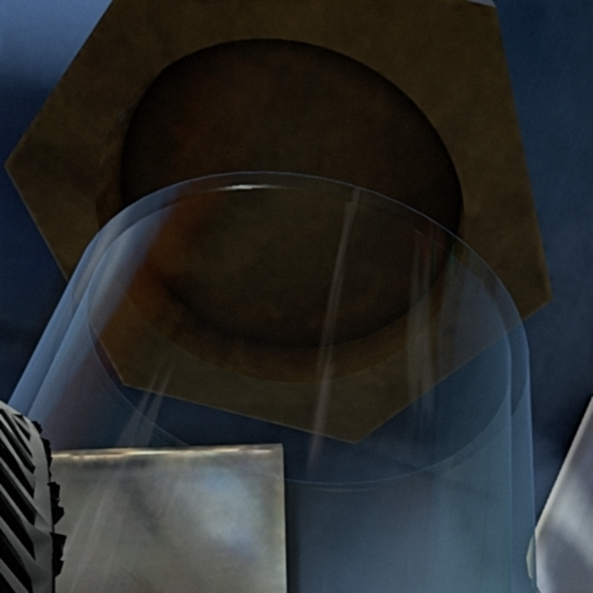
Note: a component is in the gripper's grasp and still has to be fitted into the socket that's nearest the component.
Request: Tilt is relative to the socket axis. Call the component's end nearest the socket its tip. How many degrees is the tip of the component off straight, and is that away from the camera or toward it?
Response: 12°, toward the camera
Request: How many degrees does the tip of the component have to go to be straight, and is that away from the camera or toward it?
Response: 12°, away from the camera
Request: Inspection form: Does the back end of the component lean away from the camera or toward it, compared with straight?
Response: The back end leans 12° away from the camera.
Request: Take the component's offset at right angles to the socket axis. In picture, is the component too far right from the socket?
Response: Yes
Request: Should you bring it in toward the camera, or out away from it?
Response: In toward the camera
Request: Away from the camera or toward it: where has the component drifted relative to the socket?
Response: Away from it
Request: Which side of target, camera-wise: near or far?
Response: Far.
